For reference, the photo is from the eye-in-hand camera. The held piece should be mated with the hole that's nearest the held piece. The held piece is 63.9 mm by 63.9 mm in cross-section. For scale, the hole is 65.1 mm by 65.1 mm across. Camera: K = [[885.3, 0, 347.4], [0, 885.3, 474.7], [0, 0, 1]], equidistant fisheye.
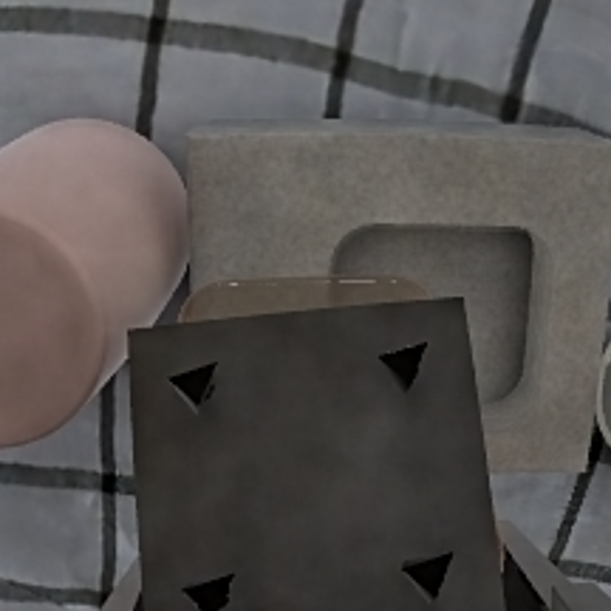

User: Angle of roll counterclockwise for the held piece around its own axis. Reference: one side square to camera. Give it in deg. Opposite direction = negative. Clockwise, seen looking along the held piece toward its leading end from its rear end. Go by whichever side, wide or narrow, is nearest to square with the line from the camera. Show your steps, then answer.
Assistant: Across its leading end, its midline runs from (184, 399) to (434, 388)
Square to the camera, that would run from (185, 405) to (434, 383)
So it's rolled about 3° clockwise
Answer: -3
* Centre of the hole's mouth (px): (440, 333)
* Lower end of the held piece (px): (309, 393)
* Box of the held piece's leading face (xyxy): [173, 271, 439, 502]
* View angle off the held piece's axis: 28°
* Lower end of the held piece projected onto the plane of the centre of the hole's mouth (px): (307, 347)
